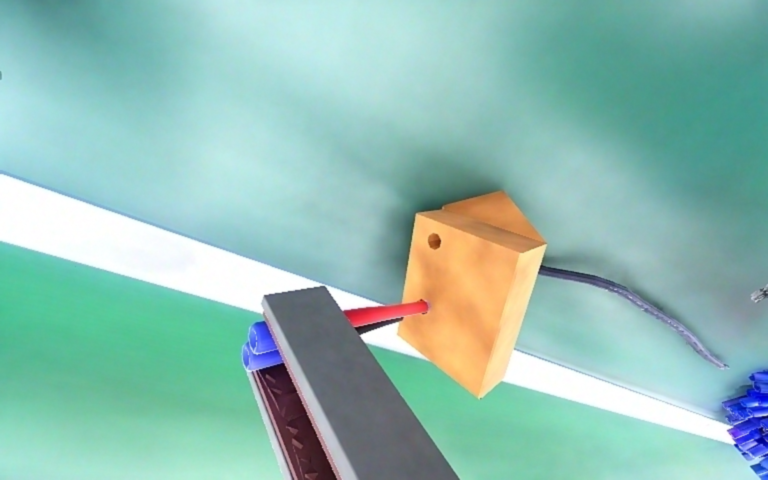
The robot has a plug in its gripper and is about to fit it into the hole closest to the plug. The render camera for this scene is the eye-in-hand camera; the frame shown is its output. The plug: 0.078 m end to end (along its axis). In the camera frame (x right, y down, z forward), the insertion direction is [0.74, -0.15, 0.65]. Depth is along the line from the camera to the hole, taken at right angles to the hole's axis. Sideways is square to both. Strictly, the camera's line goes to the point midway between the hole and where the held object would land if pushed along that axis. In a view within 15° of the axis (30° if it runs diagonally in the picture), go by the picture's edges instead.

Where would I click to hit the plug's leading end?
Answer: x=428, y=305
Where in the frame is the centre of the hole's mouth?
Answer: x=422, y=306
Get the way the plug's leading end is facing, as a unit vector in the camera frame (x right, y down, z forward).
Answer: [0.75, -0.01, 0.67]
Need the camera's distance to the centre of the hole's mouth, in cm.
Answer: 15.1 cm
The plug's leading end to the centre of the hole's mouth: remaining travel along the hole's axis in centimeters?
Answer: 0.2 cm
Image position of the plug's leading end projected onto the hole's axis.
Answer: x=419, y=307
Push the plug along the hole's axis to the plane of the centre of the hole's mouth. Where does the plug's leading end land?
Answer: x=430, y=304
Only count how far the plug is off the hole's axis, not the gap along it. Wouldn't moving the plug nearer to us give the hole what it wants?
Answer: No
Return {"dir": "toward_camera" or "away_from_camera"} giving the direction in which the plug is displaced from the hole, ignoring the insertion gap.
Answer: {"dir": "toward_camera"}
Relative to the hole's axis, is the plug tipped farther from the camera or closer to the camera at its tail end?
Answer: Closer
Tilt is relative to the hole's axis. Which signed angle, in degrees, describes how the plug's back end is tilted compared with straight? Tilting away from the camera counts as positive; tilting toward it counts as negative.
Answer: -4°
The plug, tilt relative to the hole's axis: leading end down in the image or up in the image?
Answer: Down
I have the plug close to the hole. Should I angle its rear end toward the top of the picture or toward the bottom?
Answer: Bottom
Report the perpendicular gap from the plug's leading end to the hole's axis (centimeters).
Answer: 0.6 cm
